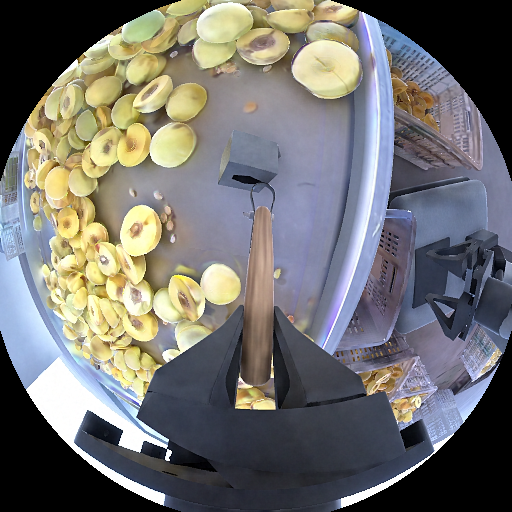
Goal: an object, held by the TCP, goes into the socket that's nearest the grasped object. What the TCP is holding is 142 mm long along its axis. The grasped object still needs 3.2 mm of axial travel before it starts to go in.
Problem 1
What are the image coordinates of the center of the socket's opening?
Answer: (246,179)
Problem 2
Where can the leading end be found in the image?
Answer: (263,183)
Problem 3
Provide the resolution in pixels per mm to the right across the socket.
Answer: 1.3
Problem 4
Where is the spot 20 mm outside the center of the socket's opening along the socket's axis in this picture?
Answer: (245,202)
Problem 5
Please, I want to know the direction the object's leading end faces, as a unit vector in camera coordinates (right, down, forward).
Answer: [0.04, -0.96, 0.27]
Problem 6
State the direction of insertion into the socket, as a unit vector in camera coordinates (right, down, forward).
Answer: [0.03, -0.99, 0.14]
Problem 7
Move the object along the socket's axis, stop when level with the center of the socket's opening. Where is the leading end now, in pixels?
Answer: (263,180)
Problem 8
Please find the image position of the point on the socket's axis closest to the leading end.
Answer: (246,183)
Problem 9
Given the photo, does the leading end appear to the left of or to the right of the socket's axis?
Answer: Right
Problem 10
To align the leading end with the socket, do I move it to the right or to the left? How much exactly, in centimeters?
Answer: Left, 1.32 cm
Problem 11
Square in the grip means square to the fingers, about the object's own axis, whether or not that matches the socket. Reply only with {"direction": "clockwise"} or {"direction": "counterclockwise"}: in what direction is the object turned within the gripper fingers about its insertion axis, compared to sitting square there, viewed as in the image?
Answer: {"direction": "clockwise"}
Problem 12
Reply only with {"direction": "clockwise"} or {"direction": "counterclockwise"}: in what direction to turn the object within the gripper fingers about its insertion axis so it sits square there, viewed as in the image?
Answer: {"direction": "counterclockwise"}
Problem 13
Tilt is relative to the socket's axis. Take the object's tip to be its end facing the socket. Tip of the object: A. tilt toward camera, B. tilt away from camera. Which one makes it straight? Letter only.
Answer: A
